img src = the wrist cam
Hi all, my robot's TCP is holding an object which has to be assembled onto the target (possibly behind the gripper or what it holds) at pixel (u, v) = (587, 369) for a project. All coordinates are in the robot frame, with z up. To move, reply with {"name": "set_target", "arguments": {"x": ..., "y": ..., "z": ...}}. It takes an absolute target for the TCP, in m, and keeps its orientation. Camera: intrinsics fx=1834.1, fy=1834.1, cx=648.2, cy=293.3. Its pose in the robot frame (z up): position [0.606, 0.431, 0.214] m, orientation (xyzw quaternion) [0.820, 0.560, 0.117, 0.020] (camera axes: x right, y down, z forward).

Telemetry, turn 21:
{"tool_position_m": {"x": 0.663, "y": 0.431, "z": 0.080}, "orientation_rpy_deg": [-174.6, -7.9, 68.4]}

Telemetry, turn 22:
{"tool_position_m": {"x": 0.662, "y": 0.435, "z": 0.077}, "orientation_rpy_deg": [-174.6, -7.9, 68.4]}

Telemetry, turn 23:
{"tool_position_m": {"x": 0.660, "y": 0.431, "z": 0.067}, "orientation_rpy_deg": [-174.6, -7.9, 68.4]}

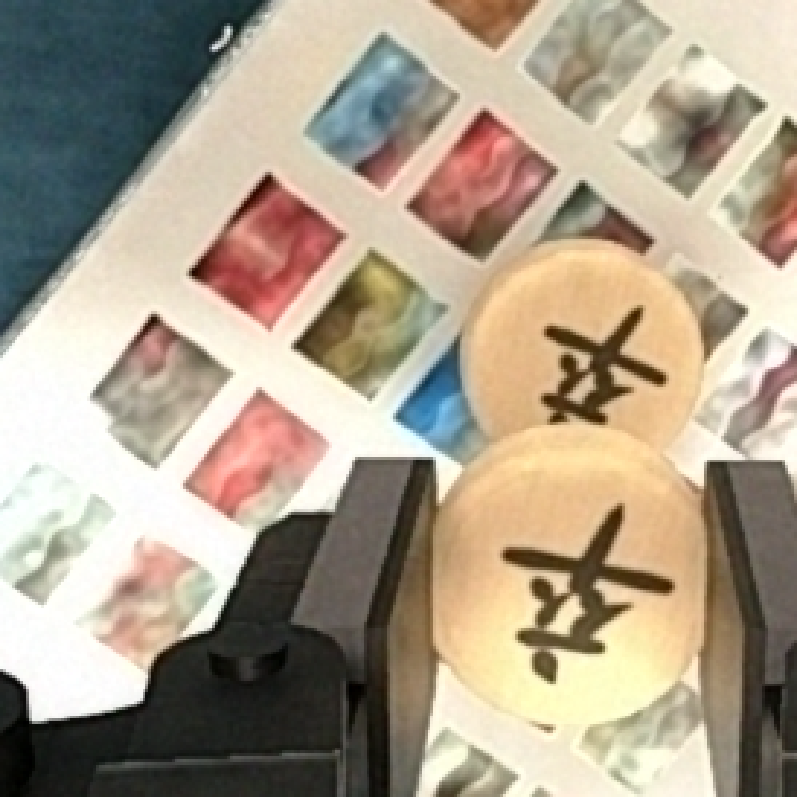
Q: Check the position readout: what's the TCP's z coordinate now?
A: 0.067 m
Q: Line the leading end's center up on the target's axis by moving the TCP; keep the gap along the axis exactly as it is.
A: {"name": "set_target", "arguments": {"x": 0.651, "y": 0.440, "z": 0.067}}
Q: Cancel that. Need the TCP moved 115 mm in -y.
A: {"name": "set_target", "arguments": {"x": 0.660, "y": 0.316, "z": 0.067}}
